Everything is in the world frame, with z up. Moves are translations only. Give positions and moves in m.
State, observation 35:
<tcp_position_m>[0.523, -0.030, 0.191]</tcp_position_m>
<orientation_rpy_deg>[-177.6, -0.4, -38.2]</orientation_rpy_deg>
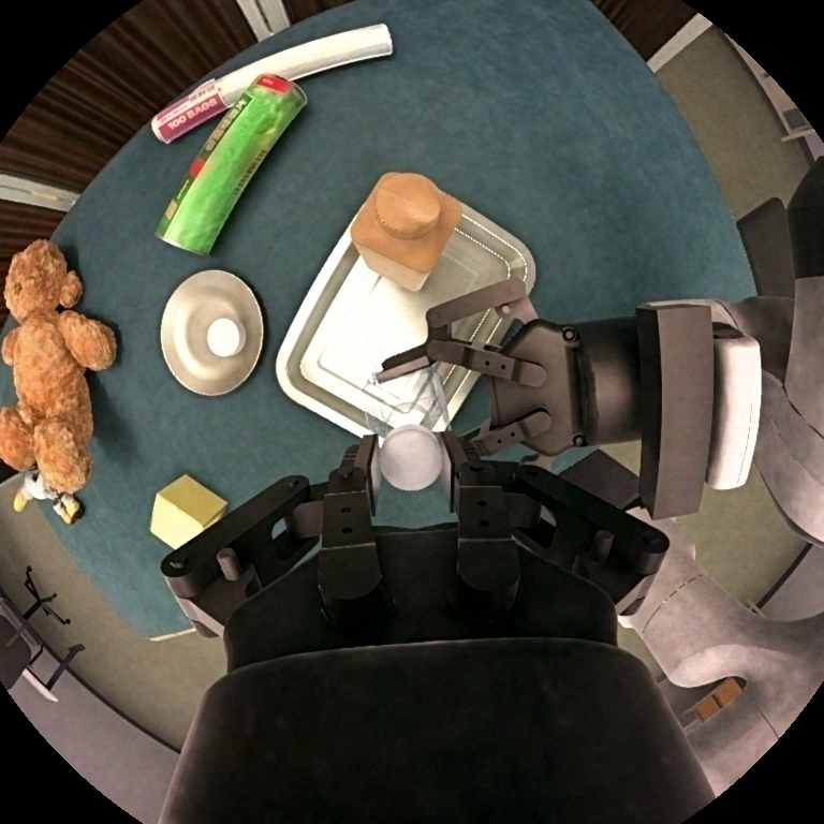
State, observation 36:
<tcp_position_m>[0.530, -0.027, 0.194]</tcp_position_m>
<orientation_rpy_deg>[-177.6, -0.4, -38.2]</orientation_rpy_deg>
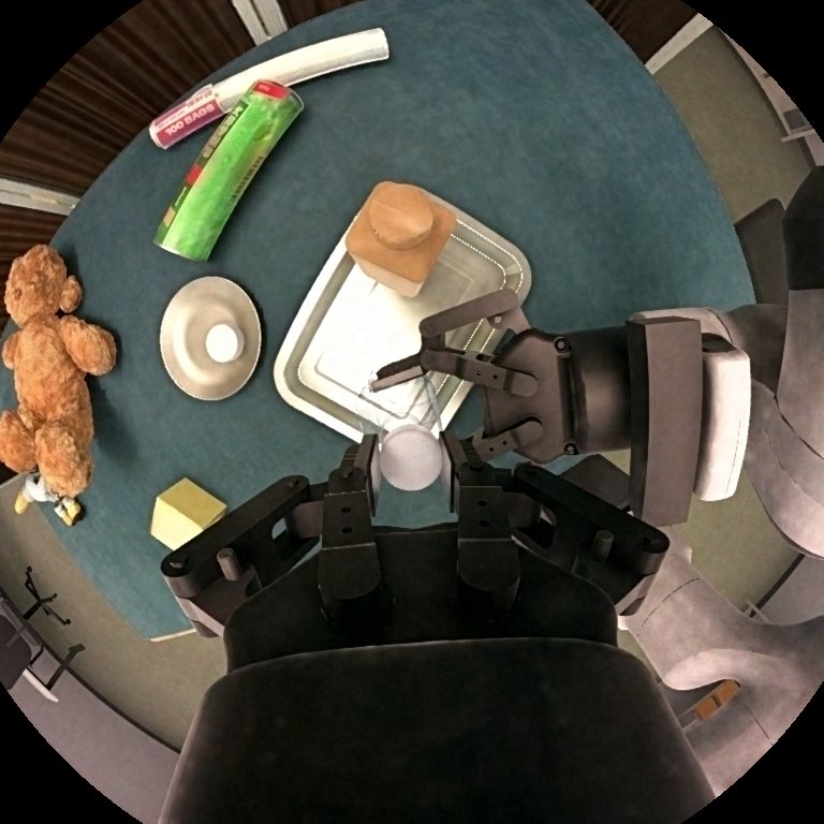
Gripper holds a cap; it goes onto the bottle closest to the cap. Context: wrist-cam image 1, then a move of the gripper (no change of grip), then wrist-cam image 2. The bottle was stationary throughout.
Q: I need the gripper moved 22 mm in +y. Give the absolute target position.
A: [0.530, -0.005, 0.194]

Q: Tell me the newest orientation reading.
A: [-177.6, -0.4, -38.2]
